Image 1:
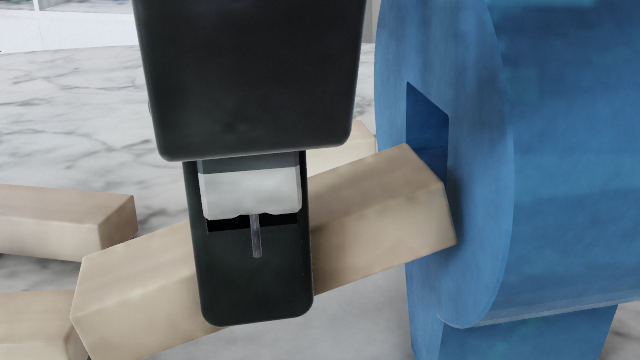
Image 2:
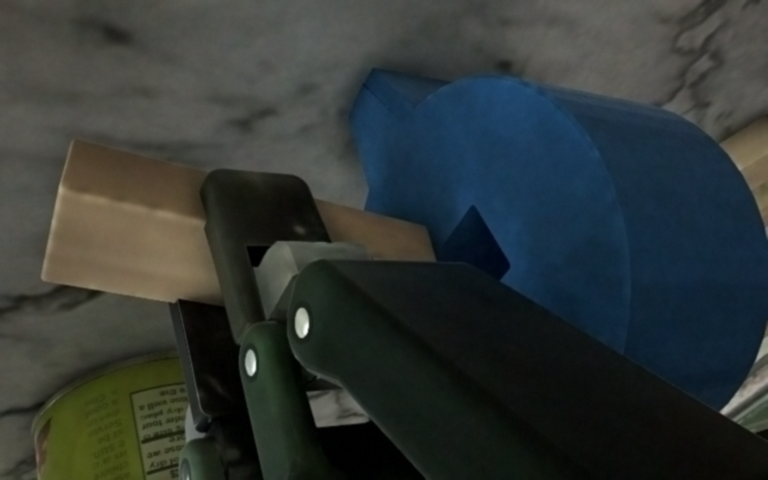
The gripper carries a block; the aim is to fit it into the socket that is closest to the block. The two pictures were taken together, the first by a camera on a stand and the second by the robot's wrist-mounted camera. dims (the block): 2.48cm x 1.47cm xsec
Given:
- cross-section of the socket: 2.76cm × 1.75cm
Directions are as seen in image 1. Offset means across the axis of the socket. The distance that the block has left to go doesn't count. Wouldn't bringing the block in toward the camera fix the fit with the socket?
No
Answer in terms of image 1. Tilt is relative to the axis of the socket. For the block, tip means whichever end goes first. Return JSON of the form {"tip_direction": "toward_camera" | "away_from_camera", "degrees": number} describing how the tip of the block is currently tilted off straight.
{"tip_direction": "toward_camera", "degrees": 6.6}
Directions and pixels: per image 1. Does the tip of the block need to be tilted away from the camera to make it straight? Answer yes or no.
yes
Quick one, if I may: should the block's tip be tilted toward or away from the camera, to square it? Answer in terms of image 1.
Away
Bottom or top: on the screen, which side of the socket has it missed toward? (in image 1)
bottom
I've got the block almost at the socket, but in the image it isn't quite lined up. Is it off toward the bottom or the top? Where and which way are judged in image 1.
bottom
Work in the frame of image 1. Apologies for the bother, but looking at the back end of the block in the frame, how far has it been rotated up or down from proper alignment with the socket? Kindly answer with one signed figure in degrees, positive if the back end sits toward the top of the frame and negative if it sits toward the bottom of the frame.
-13.0°
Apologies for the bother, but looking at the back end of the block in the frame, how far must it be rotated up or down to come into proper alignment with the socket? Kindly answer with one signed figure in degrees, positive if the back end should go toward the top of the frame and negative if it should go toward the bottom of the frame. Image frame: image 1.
+13.0°
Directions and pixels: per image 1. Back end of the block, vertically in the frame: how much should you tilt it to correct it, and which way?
13.0°, up
